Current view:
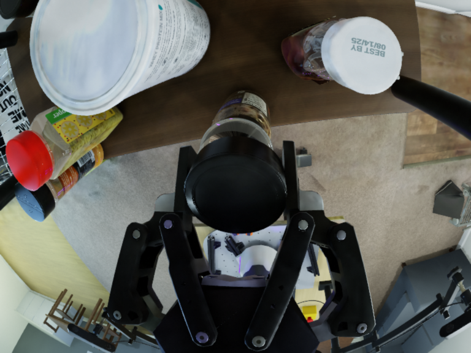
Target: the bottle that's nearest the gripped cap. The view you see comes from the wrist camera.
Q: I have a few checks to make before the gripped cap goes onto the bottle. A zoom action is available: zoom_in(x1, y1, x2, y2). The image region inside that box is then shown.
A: zoom_in(150, 70, 320, 240)
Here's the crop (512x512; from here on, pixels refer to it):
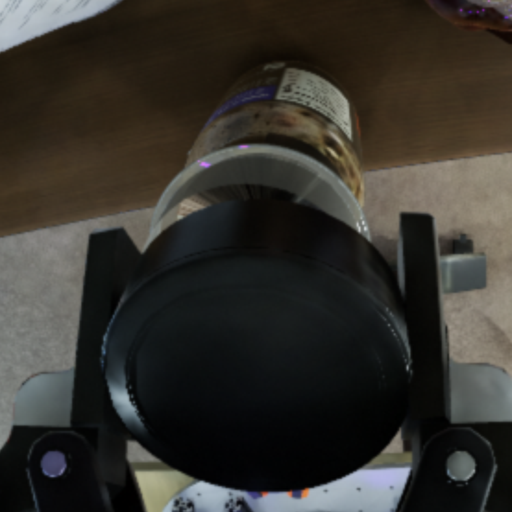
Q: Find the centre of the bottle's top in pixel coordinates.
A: (258, 254)
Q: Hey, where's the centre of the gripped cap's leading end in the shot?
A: (264, 324)
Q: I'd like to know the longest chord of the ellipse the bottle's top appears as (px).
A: 224 px
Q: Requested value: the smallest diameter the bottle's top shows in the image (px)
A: 198 px
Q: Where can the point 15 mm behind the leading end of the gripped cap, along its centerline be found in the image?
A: (256, 377)
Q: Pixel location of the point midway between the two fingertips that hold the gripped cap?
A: (264, 226)
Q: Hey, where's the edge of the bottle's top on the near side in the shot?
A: (279, 148)
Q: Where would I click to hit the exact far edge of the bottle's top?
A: (240, 346)
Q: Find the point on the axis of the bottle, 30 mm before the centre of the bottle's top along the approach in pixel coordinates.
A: (242, 323)
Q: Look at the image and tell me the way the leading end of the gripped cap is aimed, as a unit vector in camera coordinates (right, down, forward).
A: [0.10, -0.58, 0.81]
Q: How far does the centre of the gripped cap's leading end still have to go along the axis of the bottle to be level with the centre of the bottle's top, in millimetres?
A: 34.3 mm
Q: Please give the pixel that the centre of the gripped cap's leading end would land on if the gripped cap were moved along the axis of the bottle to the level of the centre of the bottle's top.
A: (278, 245)
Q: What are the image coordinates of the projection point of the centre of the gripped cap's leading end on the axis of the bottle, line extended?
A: (239, 335)
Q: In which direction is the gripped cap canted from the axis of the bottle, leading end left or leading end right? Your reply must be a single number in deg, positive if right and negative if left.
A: -1
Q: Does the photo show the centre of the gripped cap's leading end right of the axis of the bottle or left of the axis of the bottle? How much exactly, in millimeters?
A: right, 4.1 mm
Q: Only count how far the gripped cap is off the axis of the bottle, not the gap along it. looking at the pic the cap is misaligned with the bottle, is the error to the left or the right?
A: to the right
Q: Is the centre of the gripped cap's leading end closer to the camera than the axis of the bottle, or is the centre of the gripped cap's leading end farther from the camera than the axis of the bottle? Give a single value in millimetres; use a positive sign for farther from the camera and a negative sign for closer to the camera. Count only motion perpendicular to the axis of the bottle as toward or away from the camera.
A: -3.4
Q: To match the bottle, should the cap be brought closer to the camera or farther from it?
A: Farther
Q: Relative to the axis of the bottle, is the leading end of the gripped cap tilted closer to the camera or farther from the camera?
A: closer
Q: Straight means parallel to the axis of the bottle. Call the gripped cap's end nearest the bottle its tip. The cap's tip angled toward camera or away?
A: toward
